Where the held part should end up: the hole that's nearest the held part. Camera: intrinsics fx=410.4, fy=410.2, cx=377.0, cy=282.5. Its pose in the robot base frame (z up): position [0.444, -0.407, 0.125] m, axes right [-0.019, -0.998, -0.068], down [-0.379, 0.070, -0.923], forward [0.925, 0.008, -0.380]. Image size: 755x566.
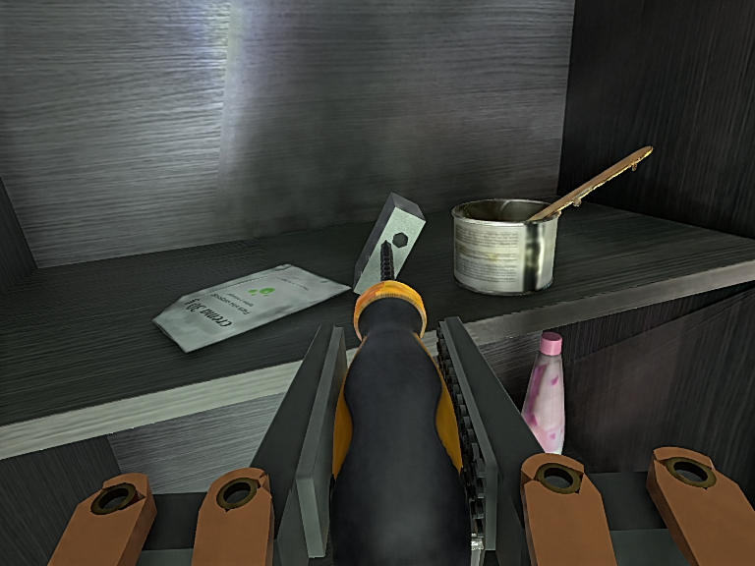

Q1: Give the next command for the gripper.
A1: Swing the held part's back end 2° right and 4° closer to the camera, pivoting on its leading end. Shift the held part 8.0 mm right and 8.9 mm farther from the camera. Then slide it straight in.
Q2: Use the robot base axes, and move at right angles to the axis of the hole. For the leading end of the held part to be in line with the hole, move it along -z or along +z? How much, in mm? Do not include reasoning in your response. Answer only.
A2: 7.7 mm -z
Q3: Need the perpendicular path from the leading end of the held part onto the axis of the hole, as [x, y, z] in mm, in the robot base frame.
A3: [0.0, -9.1, -7.7]
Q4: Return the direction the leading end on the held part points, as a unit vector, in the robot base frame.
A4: [1.00, -0.02, 0.08]
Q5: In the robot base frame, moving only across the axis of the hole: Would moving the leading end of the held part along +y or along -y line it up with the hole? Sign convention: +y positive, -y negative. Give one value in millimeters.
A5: -9.1
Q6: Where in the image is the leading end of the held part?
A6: (385, 241)
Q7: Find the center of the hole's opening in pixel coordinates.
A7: (400, 240)
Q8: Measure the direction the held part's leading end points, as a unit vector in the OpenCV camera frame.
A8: [0.00, -0.46, 0.89]
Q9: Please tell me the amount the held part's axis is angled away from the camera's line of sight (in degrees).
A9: 21
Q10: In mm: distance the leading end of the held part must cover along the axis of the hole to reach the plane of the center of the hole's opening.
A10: 26.5 mm
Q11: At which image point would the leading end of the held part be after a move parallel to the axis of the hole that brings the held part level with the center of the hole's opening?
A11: (384, 228)
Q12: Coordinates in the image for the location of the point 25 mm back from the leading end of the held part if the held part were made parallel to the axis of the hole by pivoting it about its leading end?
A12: (388, 256)
